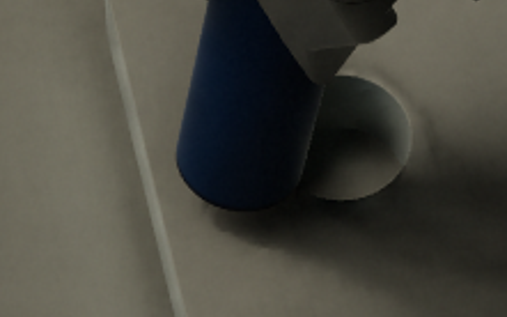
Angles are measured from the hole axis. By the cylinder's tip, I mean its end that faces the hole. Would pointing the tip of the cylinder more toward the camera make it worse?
Yes
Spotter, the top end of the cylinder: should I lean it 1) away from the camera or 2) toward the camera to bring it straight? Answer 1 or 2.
2
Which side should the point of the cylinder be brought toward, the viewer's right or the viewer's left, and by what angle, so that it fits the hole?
The viewer's right, 8°
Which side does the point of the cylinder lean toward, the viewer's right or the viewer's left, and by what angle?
The viewer's left, 8°
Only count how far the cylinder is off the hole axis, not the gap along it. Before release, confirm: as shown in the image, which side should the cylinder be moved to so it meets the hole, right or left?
Right
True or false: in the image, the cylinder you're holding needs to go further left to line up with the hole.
False
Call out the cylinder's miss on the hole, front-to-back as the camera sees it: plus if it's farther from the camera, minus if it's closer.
-5 mm
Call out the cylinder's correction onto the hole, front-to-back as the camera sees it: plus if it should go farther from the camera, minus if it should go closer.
+5 mm
